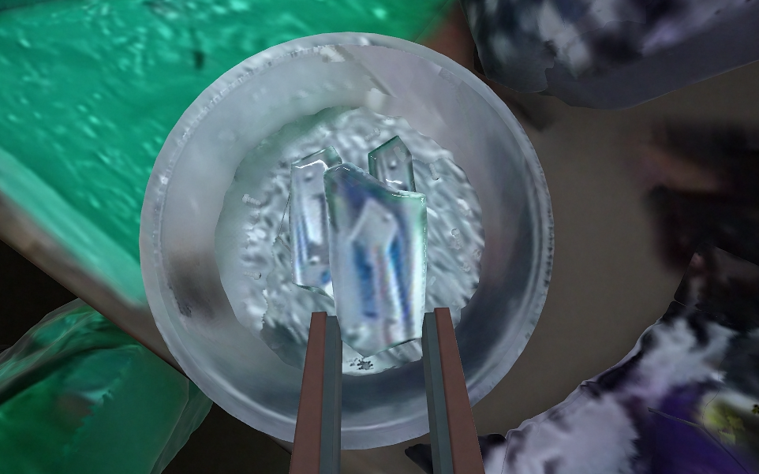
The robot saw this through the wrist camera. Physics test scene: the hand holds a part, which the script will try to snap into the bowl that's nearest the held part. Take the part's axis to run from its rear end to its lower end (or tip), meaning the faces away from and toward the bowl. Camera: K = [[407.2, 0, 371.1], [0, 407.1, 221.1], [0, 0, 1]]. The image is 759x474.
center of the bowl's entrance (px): (356, 231)
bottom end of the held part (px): (377, 277)
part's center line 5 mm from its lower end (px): (378, 282)
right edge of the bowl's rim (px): (543, 232)
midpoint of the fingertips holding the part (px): (381, 329)
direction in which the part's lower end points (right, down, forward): [-0.01, -0.20, 0.98]
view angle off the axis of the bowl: 5°
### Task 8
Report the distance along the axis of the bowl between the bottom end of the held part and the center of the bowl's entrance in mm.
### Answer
Can't tell exactly when looking along the axis: about 7 to 22 mm. A side view would settle it.
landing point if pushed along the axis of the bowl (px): (373, 275)
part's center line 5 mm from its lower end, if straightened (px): (379, 278)
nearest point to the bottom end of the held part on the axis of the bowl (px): (358, 229)
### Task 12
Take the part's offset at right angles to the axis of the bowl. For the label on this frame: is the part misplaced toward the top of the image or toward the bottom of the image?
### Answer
Bottom
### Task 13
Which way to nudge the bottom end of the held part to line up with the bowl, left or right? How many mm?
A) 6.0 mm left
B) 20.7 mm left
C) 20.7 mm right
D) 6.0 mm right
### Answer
A
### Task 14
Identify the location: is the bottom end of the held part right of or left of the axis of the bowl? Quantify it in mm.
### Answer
right, 6.0 mm
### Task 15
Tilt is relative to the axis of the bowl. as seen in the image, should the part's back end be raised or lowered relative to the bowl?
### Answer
it should be raised.
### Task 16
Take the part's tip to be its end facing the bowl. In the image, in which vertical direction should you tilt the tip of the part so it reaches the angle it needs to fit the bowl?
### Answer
Down
